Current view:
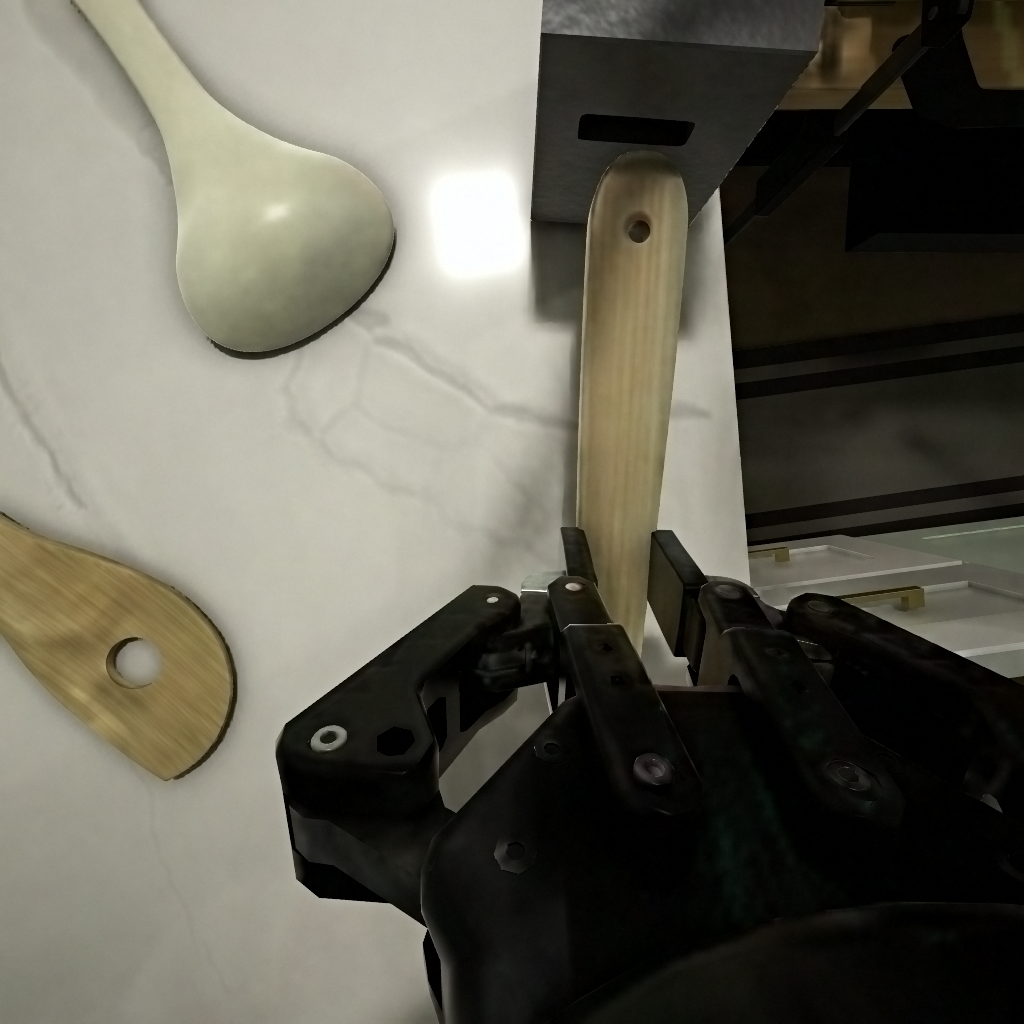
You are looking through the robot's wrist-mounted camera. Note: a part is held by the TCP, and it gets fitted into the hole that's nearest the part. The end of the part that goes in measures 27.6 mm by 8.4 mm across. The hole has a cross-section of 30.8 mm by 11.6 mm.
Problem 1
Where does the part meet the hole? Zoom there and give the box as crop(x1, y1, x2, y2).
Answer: crop(360, 30, 890, 560)
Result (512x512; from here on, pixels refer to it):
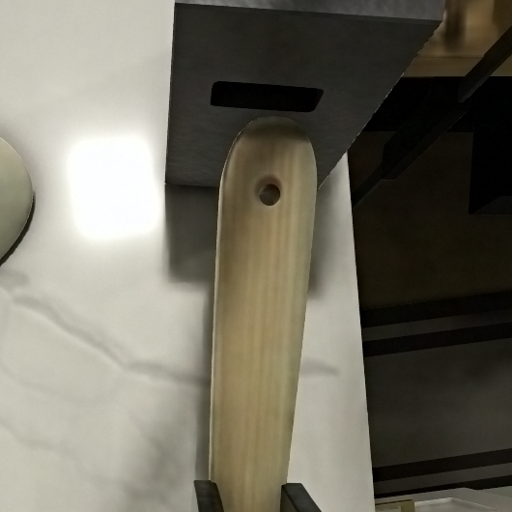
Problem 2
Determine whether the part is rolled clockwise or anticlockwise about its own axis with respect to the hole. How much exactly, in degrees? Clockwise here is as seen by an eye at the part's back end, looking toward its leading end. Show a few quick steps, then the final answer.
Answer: Across its leading end, its midline runs from (250,119) to (294,122)
Matched to the hole, that would run from (250,120) to (295,122)
So it's rolled about 1° clockwise
=> 1° clockwise
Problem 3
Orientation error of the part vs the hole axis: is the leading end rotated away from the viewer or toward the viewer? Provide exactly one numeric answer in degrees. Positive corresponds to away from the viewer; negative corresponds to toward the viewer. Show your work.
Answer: Leading end at (272,121)
50 mm back along its center line: (257,301)
If it were straight, that would be at (257,299)
The difference has a component of 2.6 px away from the viewer
At about 0.77 px/mm, that's 2.6 / 0.77 = 3.4 mm
Its back end leans asin(3.4 / 50) = 4° that way, so its leading end points toward the viewer
=> -4
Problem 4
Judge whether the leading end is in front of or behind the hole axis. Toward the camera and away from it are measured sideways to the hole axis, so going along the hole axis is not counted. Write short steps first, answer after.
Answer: Leading end at (272,121), hole at (265,97)
Gap along the axis ≈ 5.3 mm
Pushed straight in, it lands at (274,101)
Its miss has a component of 4.4 px away from the viewer
Scale that way ≈ 2.16 px/mm
Offset = 4.4 / 2.16 = 2.0 mm
=> Behind
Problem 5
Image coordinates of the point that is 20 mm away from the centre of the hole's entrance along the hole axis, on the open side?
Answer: (258,171)
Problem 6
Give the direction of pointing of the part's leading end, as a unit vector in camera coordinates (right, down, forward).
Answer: [0.05, -0.98, -0.17]
